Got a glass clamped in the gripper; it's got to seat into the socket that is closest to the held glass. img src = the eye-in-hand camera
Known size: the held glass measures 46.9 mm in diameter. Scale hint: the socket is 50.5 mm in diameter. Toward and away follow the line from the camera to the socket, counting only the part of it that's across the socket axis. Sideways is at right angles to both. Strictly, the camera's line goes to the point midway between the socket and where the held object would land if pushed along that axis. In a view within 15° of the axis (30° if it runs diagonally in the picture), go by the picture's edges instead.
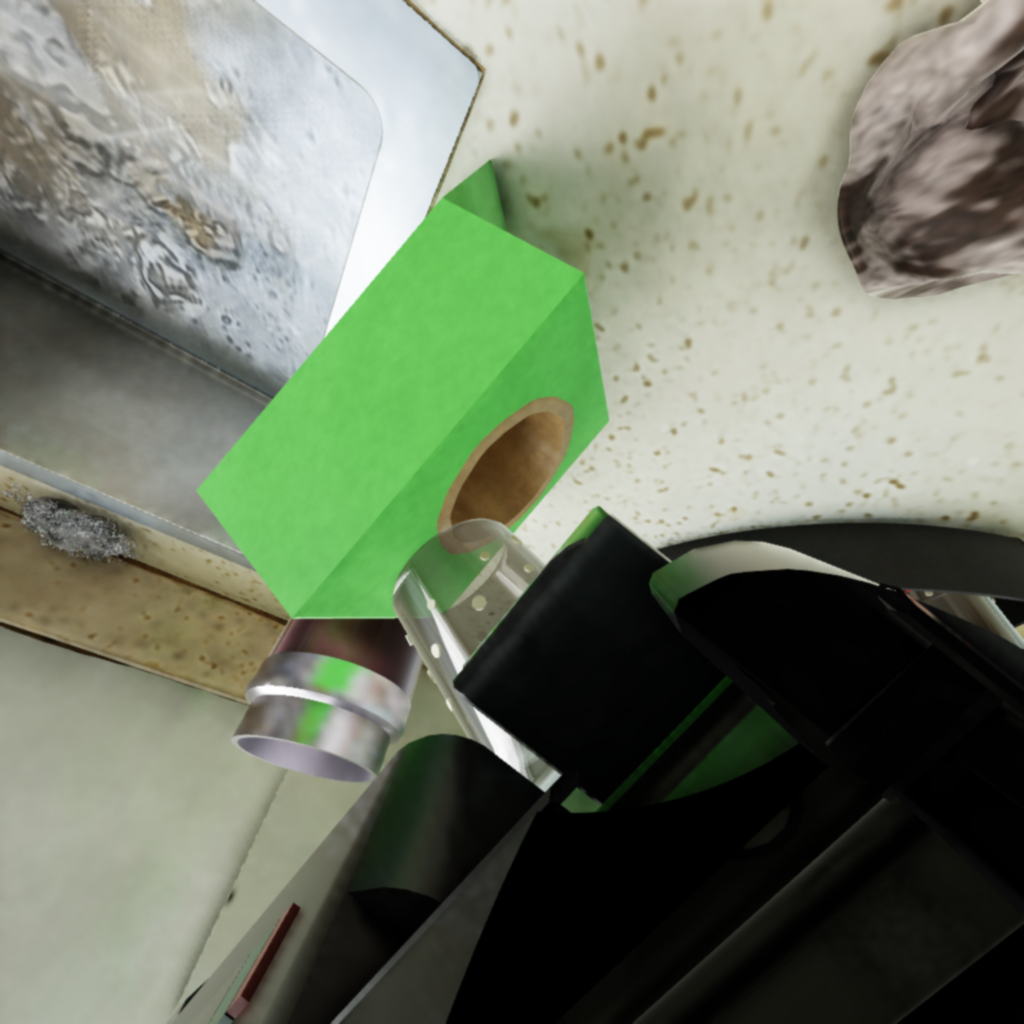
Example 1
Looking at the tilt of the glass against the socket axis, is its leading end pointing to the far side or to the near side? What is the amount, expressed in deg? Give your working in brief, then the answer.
Leading end at (453, 570)
20 mm back along its center line: (489, 615)
If it were straight, that would be at (497, 614)
The difference has a component of 3.4 px to the near side
At about 0.93 px/mm, that's 3.4 / 0.93 = 3.7 mm
Its rear end leans asin(3.7 / 20) = 11° that way, so its leading end points to the far side
So: Far side, 11°
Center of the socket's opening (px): (511, 481)
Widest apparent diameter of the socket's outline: 159 px
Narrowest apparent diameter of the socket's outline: 66 px
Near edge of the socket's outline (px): (489, 446)
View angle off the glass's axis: 58°
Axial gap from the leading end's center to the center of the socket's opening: 4.3 mm
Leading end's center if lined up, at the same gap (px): (520, 488)
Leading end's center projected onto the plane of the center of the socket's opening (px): (444, 561)
